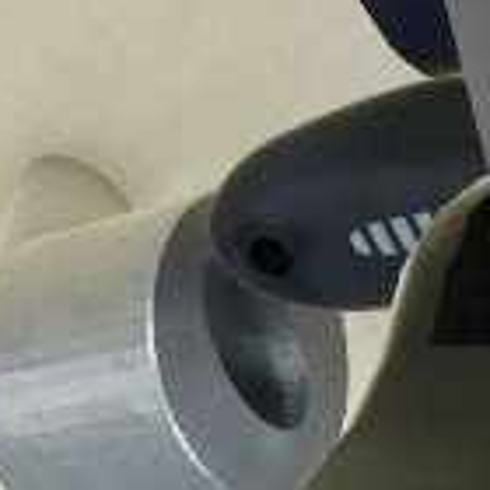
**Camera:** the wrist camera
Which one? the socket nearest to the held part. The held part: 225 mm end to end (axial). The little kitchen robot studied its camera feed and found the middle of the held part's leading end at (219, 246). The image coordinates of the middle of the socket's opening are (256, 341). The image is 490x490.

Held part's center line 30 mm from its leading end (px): (389, 205)
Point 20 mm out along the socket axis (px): (369, 318)
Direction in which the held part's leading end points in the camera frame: [-0.74, 0.28, 0.61]
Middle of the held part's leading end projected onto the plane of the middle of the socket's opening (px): (205, 250)
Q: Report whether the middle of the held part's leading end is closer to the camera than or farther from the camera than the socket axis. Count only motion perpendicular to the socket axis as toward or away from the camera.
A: Closer
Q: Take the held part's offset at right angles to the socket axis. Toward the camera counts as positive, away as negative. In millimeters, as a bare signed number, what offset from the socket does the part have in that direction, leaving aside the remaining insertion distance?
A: 6.9
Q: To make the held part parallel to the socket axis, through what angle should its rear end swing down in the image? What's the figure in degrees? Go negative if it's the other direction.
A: 0
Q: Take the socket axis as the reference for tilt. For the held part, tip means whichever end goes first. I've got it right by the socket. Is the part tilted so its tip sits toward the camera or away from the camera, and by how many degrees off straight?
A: Tip away from the camera, 2°
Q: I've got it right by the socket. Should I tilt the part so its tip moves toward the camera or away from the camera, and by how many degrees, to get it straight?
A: Tip toward the camera, 2°
